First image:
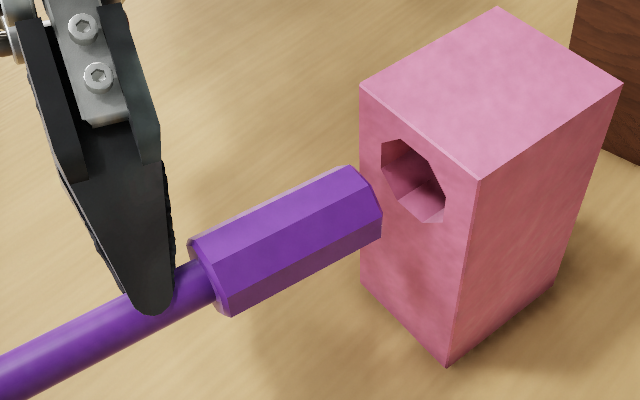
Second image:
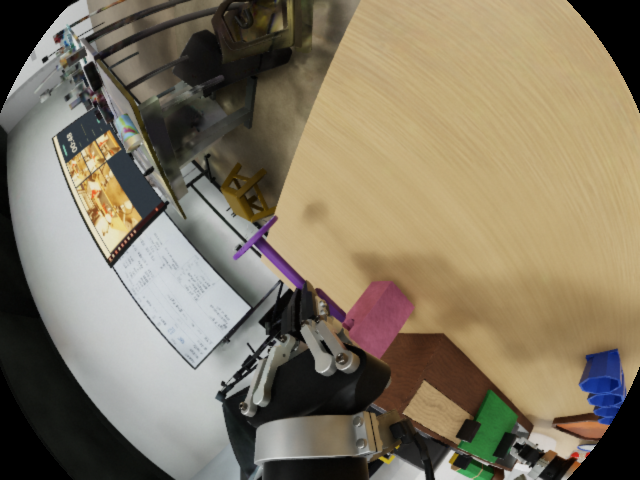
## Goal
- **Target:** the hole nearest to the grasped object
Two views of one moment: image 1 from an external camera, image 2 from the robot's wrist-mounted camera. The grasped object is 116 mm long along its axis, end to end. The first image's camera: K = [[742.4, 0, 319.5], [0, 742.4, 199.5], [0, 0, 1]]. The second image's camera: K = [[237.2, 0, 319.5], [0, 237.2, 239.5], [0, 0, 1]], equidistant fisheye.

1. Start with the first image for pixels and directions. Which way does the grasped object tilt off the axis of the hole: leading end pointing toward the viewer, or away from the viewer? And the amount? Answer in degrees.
toward, 2°
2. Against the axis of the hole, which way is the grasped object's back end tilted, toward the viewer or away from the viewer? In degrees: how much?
away, 2°
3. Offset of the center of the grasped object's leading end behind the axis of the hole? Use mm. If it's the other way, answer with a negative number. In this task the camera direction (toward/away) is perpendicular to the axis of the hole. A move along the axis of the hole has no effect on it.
1.5
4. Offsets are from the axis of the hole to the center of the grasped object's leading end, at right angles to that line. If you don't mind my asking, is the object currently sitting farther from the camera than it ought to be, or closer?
farther
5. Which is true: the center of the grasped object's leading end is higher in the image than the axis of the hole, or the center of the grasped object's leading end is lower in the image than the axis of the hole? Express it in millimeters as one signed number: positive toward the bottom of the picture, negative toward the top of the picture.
-2.8
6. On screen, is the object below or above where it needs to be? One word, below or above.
above
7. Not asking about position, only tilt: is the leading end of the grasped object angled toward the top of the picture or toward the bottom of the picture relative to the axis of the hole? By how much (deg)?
down, 5°
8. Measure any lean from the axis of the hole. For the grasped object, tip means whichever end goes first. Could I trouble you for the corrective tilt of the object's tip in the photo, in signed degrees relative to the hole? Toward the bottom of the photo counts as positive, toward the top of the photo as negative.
-5°
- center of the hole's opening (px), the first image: (411, 182)
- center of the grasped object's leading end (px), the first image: (362, 199)
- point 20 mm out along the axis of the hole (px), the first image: (344, 225)
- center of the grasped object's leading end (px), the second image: (339, 320)
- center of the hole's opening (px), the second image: (346, 327)
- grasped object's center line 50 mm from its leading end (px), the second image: (304, 287)
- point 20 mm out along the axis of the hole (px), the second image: (333, 314)
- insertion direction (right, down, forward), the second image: [0.68, 0.72, 0.13]
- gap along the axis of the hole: 12.3 mm
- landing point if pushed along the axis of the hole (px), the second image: (347, 327)
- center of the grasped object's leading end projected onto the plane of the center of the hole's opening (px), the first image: (402, 173)
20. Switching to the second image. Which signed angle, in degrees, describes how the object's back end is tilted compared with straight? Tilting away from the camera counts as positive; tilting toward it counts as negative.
-5°
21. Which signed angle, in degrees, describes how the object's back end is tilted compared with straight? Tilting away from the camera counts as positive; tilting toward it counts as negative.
-5°
